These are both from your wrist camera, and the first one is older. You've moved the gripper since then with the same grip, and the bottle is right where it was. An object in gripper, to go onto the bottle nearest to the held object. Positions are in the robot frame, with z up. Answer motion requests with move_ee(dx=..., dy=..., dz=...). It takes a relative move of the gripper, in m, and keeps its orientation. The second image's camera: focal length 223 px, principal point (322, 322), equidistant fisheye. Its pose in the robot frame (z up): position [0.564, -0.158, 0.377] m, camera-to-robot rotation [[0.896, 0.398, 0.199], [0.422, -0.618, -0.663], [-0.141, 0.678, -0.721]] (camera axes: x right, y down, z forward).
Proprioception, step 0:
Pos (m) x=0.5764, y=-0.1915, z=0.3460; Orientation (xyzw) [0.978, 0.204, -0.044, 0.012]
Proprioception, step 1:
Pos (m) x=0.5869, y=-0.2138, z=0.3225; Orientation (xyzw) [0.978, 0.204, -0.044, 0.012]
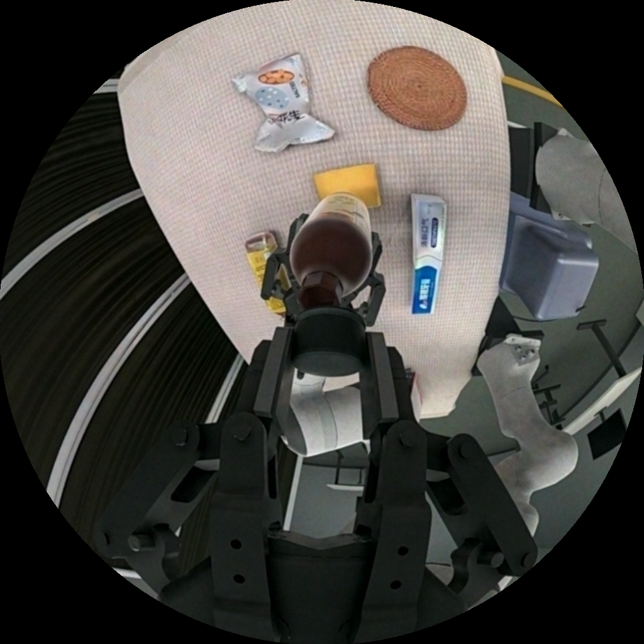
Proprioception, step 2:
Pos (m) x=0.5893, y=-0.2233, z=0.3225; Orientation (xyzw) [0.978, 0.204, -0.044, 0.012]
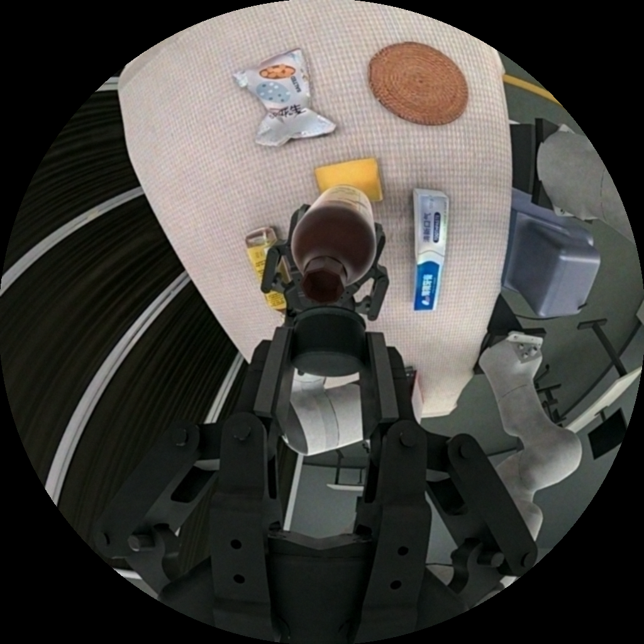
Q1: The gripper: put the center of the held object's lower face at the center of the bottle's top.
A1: move_ee(dx=-0.0062, dy=-0.0046, dz=-0.0298)
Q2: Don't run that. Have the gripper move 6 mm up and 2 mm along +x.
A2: move_ee(dx=0.0020, dy=0.0000, dz=0.0060)
